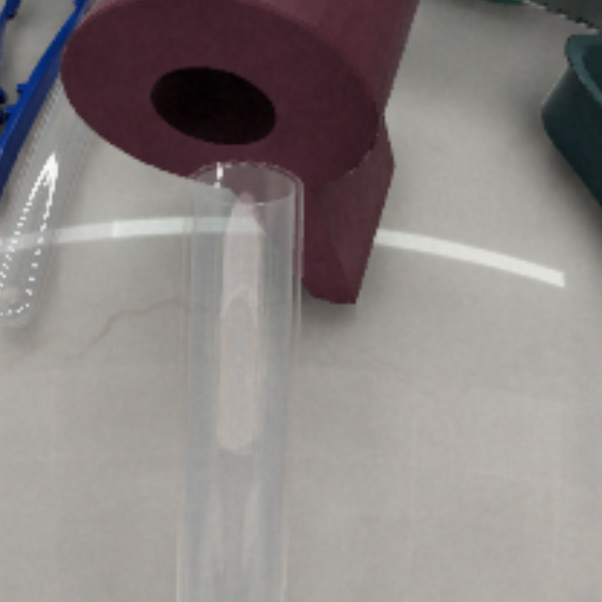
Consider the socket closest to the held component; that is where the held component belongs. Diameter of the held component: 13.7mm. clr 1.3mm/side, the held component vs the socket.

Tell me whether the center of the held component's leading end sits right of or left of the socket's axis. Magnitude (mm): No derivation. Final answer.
7.4 mm right

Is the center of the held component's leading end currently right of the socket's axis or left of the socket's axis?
right

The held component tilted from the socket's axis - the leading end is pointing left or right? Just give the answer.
left

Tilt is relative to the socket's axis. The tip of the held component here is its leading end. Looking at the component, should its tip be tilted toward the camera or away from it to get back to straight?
away

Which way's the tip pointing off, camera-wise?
Toward the camera.

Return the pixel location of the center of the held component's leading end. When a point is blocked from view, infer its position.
[244, 185]

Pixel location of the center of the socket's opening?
[212, 108]

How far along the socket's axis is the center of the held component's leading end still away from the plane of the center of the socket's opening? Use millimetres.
12.0 mm

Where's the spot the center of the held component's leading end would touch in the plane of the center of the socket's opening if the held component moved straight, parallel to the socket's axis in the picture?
[270, 121]

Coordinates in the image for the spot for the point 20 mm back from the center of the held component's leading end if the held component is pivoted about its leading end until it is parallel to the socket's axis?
[193, 322]

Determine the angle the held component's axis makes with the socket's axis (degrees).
17.2
